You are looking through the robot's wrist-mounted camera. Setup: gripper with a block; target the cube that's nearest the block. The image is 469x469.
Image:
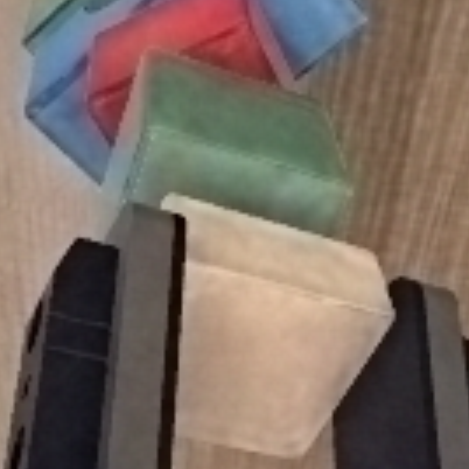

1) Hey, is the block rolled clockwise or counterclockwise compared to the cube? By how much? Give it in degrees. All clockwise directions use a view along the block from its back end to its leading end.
3° clockwise
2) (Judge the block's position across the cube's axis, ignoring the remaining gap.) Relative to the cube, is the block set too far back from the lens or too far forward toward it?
Too far back from the lens, 5.6 mm.
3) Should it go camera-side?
Yes.
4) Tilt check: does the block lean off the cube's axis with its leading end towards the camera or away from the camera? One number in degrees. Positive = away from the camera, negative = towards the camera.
-5
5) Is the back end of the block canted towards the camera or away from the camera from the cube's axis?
Away
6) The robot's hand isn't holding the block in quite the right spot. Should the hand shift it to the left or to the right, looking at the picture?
It should shift it to the left.
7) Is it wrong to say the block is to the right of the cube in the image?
No
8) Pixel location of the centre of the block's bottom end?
(231, 299)
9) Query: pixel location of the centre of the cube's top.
(219, 247)
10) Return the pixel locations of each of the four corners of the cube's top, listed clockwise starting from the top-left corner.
(144, 124), (360, 187), (282, 351), (86, 304)
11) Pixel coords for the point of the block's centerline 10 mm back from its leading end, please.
(239, 347)
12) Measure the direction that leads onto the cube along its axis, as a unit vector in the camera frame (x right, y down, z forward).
[-0.08, -0.62, 0.78]
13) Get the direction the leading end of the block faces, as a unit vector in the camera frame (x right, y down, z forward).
[-0.12, -0.68, 0.72]
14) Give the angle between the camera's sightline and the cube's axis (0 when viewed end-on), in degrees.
32
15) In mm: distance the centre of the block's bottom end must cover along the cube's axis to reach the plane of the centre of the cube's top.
5.1 mm
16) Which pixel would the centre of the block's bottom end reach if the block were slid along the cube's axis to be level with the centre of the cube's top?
(229, 279)
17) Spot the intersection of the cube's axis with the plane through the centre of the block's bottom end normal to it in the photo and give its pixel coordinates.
(221, 267)
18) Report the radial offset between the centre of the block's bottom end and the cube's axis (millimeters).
5.6
